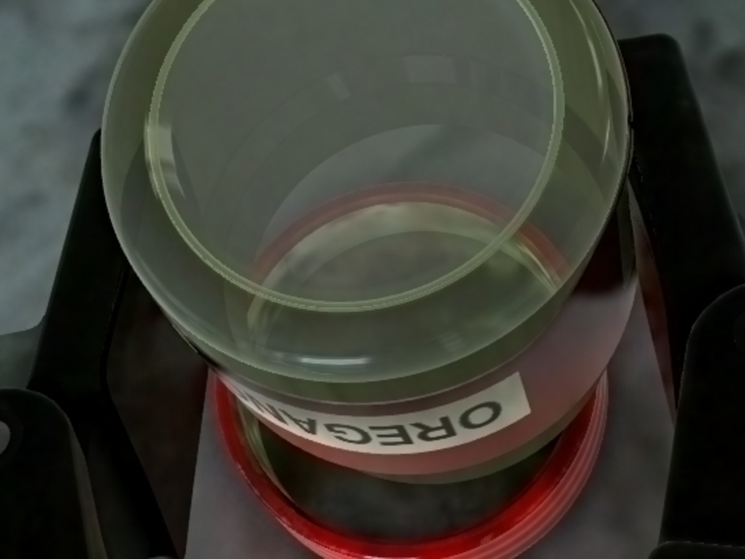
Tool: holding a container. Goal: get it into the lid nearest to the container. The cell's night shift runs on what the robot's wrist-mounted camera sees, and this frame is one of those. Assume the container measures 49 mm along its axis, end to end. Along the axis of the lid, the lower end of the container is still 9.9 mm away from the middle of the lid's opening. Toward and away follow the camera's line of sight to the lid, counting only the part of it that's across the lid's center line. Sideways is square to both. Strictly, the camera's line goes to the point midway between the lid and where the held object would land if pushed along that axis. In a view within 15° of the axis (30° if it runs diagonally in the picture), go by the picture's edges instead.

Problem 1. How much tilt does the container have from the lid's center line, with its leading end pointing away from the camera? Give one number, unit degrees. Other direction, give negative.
1
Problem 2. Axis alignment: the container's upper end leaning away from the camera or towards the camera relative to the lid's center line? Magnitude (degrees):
towards, 1 deg
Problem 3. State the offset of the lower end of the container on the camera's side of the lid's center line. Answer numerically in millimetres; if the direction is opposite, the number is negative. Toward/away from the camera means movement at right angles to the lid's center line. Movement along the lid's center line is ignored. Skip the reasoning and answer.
-1.3
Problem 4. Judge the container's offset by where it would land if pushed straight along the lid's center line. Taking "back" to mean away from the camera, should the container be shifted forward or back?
forward
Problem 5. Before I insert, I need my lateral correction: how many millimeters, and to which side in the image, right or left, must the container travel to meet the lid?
6.3 mm, left
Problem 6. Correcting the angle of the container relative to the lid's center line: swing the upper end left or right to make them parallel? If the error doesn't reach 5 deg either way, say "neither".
neither
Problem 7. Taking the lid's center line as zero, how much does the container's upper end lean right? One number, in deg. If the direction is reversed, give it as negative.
1
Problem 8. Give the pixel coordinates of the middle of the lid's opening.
(399, 360)
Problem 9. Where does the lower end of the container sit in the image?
(428, 295)
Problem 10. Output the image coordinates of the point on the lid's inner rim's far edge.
(320, 215)
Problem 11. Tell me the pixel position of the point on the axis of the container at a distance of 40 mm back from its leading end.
(365, 148)
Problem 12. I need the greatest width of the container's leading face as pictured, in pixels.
373 px
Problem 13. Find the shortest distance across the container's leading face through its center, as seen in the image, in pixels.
356 px
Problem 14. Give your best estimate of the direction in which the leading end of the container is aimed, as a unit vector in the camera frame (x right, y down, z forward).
[0.22, 0.46, 0.86]
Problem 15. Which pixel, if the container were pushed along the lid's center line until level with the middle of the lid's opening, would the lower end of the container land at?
(443, 323)
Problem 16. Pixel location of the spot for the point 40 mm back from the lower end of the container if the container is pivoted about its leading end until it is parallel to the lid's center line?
(353, 145)
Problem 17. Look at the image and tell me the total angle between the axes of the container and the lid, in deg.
2 deg
